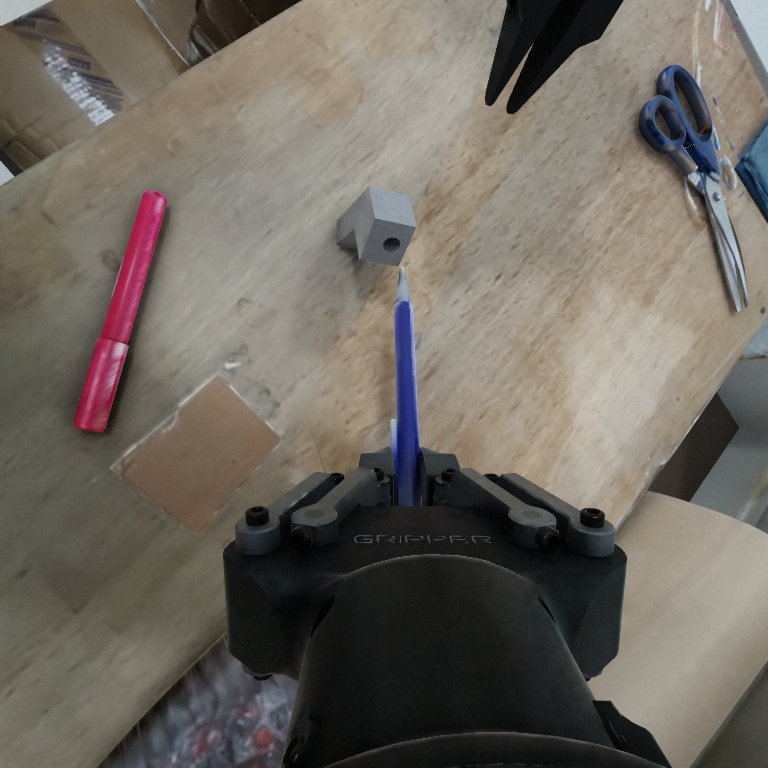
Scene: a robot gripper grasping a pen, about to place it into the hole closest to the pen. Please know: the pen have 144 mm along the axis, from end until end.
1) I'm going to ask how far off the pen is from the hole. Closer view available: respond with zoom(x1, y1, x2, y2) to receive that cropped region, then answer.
zoom(310, 190, 440, 320)
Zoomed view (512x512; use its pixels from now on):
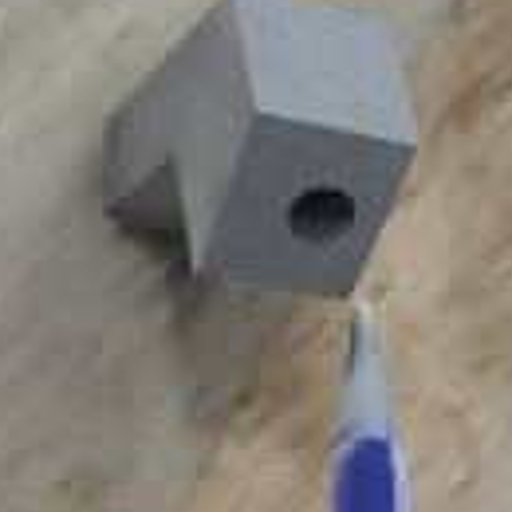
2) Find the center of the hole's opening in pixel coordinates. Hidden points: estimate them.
(321, 215)
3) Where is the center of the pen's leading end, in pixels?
(362, 305)
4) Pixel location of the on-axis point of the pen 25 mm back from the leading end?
(368, 466)
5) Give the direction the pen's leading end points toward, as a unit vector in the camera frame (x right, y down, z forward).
[-0.01, -0.91, 0.42]
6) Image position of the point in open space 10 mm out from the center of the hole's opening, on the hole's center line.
(331, 261)
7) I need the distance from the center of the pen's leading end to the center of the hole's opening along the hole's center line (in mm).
25 mm
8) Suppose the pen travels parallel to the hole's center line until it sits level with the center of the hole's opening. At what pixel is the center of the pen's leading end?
(334, 183)
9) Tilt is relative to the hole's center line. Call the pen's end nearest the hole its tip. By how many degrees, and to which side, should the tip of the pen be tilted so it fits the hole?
9° to the left
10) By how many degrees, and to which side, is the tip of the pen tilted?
9° to the right
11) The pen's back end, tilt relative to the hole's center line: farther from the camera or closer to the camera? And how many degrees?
Farther, 10 degrees
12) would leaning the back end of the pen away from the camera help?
no
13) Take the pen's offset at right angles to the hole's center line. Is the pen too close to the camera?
Yes.
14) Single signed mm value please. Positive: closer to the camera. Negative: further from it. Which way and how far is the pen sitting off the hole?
5
